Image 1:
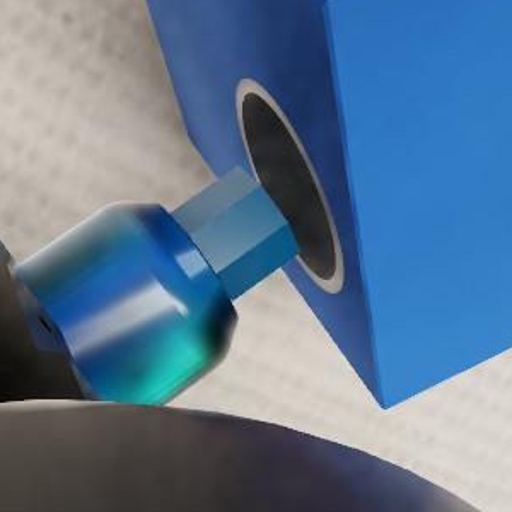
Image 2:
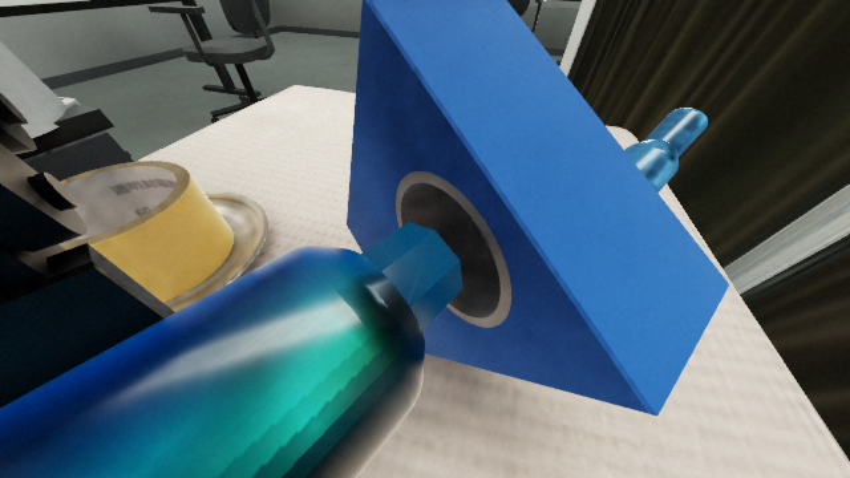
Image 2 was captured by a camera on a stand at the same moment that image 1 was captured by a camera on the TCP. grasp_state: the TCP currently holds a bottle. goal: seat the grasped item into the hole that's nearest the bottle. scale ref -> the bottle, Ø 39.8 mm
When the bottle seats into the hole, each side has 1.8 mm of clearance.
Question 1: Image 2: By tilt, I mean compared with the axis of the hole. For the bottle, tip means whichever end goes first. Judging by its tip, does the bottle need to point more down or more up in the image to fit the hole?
down

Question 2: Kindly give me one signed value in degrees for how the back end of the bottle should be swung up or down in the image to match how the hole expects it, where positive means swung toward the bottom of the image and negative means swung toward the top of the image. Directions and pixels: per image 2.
-8°

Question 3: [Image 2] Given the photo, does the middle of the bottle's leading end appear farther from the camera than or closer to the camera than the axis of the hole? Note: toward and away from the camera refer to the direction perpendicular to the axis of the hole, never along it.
closer

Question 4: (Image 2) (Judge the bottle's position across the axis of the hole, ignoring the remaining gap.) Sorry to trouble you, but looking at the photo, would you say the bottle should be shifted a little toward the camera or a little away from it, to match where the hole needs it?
away

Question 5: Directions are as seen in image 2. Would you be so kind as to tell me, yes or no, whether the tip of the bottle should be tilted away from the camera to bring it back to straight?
No

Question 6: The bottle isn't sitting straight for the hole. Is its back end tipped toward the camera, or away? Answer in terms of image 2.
Toward
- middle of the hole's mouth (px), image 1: (285,187)
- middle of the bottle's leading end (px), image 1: (266,211)
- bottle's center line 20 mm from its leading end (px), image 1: (188,267)
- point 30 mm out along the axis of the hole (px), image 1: (157,244)
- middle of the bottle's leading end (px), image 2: (428,260)
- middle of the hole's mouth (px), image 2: (441,253)
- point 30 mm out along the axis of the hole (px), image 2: (348,309)
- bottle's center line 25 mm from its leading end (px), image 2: (351,324)
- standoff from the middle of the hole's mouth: 7 mm
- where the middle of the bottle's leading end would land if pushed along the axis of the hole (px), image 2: (447,248)
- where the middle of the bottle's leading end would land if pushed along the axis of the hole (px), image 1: (295,199)
